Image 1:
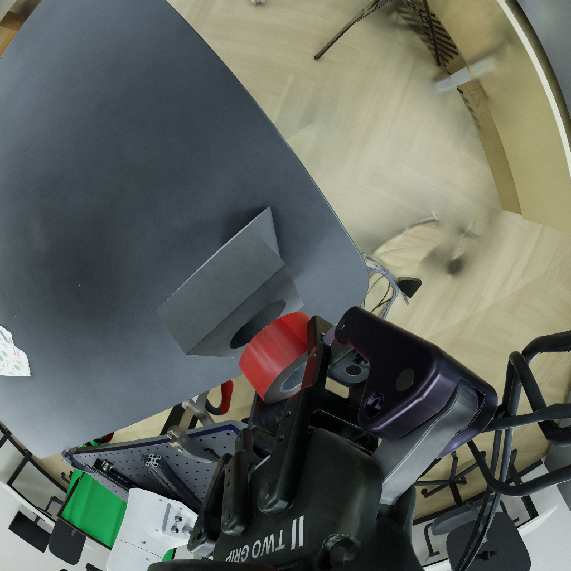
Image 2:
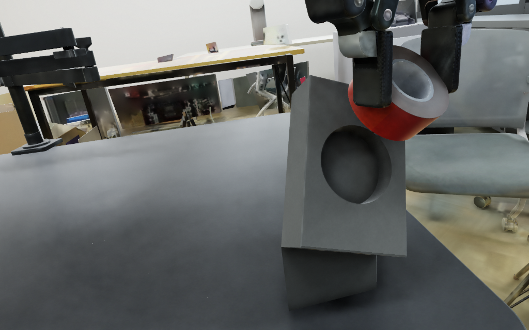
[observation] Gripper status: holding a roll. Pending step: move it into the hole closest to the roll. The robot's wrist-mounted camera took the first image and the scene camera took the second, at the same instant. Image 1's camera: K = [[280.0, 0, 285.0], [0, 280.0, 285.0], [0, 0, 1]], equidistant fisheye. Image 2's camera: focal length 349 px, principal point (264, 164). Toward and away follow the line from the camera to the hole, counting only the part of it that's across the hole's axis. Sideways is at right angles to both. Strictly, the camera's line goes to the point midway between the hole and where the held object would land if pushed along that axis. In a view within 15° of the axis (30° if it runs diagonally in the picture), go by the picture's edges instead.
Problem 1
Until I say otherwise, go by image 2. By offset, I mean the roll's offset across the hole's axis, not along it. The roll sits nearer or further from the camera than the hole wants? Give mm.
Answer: Further, 20.2 mm.
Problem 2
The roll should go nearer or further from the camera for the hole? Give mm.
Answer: Nearer, 20.2 mm.
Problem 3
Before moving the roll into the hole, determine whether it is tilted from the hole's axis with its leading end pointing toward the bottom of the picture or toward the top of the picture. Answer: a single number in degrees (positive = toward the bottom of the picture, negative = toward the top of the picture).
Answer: +12.2
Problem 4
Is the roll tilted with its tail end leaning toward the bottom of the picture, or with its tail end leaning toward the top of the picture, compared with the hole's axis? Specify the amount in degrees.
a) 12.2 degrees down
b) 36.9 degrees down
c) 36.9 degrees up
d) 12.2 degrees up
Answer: d
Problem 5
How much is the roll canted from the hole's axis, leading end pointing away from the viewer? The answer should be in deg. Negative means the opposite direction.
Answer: -8.9
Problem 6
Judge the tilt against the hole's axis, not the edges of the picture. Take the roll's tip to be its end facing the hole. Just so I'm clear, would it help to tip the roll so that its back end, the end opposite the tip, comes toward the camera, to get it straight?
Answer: Yes
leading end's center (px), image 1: (275, 344)
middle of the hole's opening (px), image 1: (258, 325)
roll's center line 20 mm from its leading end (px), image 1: (296, 369)
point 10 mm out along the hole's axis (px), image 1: (267, 335)
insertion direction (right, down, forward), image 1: [-0.66, -0.70, 0.29]
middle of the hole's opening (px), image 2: (357, 163)
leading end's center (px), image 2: (384, 105)
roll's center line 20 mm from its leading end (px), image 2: (405, 84)
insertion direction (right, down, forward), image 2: [-0.30, 0.20, 0.93]
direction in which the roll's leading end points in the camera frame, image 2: [-0.32, 0.45, 0.84]
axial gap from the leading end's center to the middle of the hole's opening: 24.5 mm
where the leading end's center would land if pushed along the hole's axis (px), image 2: (362, 118)
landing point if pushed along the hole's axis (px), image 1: (249, 314)
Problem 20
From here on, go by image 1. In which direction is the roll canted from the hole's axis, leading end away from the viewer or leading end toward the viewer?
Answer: away
